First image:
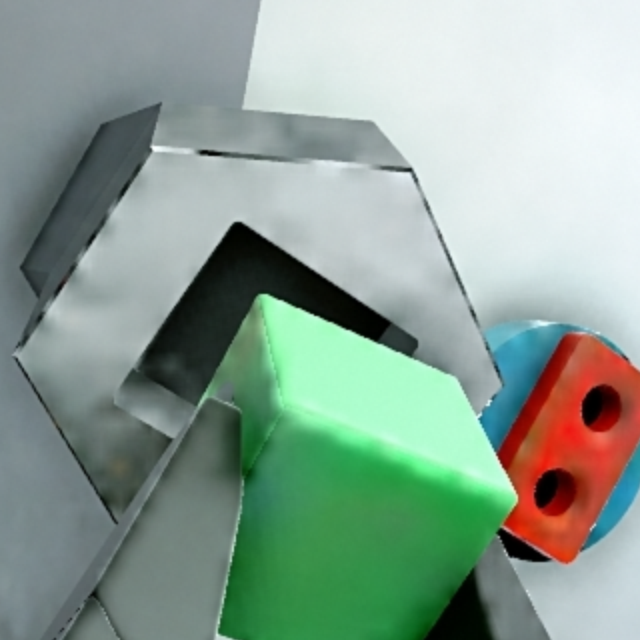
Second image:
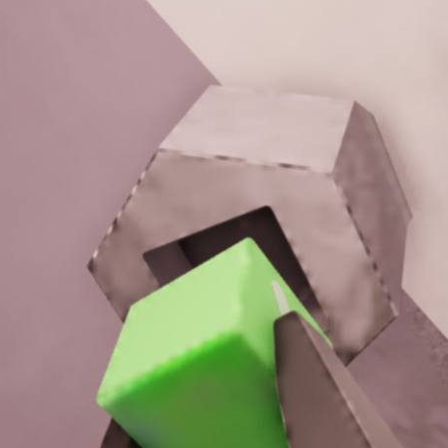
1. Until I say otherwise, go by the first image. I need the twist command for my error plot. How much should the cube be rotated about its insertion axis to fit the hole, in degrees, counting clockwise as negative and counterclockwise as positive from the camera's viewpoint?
-8°
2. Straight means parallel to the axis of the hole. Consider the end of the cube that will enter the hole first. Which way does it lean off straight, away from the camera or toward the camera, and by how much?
Toward the camera, 7°
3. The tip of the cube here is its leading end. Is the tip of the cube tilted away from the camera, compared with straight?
No
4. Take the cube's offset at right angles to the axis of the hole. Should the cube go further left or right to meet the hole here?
left
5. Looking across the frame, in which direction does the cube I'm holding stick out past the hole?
To the right.
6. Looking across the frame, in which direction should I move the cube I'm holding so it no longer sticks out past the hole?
To the left.
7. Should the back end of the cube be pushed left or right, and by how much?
Left, 2°
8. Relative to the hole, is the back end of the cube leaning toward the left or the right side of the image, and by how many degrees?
Toward the right side, 2 degrees
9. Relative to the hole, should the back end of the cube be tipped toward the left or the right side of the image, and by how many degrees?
Toward the left side, 2 degrees
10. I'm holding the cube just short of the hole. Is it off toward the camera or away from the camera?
It's off away from the camera.
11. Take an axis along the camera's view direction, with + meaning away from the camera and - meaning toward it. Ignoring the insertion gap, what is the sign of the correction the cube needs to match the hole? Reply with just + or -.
-
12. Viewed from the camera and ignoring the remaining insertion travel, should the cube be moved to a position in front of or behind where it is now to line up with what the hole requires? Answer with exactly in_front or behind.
in_front
